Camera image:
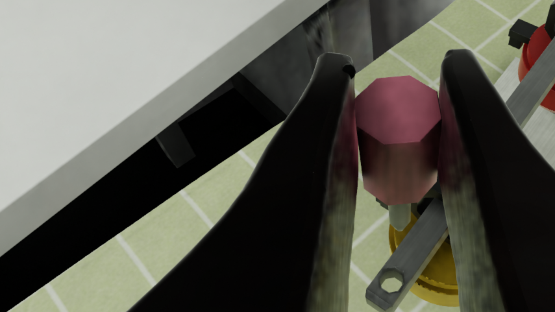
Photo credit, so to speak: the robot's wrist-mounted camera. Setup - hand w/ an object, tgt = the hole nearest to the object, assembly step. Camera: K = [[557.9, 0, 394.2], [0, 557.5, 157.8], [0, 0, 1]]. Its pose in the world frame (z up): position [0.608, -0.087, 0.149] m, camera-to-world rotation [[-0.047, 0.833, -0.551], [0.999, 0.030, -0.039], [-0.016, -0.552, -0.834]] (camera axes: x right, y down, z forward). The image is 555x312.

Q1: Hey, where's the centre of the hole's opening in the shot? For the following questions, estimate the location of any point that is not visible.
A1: [391, 280]
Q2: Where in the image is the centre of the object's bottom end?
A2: [399, 227]
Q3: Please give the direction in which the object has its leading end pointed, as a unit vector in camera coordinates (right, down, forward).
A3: [0.02, 0.54, 0.84]
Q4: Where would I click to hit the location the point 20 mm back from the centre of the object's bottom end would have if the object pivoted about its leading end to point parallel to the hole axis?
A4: [399, 186]
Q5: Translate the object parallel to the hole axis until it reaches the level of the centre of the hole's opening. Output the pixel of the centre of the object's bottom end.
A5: [400, 269]
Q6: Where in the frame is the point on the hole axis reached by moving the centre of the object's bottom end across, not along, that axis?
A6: [389, 240]
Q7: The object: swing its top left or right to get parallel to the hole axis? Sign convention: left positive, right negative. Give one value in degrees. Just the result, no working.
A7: 0.0
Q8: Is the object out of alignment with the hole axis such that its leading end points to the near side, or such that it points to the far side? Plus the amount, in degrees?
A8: Far side, 0.7°
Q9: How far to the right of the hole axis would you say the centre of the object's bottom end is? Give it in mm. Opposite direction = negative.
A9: 3
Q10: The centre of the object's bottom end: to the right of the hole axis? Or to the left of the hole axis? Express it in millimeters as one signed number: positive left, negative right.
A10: -3
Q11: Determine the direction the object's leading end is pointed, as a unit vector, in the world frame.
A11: [-0.01, 0.00, -1.00]
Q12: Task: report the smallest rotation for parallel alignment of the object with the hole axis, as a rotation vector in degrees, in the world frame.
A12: [0, -1, 0]
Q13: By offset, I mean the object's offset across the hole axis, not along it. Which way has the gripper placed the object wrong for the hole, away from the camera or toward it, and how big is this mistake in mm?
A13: Away from the camera, 3 mm.
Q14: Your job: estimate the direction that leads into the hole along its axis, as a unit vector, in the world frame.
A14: [0.00, 0.00, -1.00]
